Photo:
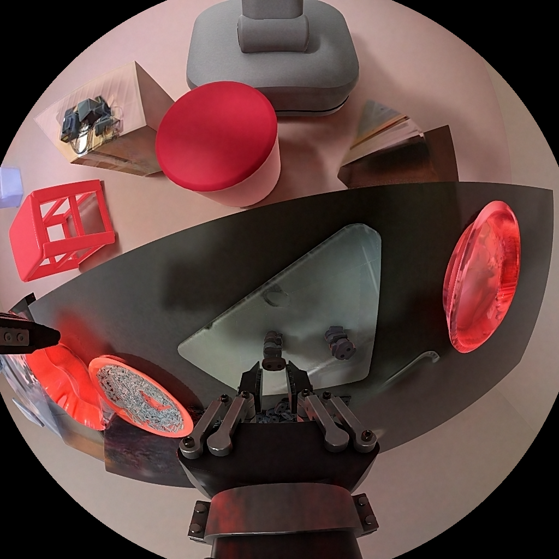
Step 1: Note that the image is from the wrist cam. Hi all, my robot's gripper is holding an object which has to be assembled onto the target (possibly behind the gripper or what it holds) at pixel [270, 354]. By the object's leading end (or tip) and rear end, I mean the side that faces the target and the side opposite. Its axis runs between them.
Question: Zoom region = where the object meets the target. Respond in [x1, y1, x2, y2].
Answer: [210, 310, 310, 410]
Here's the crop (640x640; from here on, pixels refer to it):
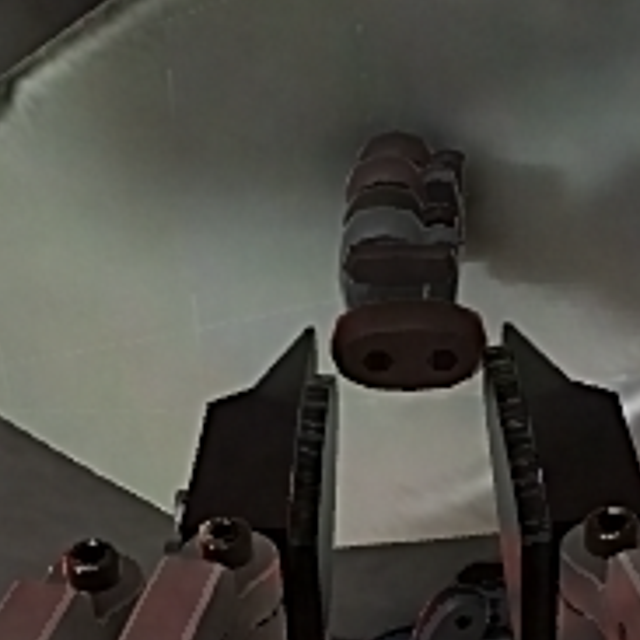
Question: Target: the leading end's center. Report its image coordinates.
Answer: (408, 328)
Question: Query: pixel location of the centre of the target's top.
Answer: (384, 285)
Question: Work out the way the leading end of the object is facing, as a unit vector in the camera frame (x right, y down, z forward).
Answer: [-0.06, -0.31, 0.95]
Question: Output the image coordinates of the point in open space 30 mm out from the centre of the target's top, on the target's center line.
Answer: (385, 425)
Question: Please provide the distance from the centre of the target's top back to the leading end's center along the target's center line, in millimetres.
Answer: 9.4
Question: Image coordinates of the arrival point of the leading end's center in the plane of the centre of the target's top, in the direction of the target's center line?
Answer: (407, 288)
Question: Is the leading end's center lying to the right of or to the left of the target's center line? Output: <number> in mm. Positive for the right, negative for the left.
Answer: 3.4
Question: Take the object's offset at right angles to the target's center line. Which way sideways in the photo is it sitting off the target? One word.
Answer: right
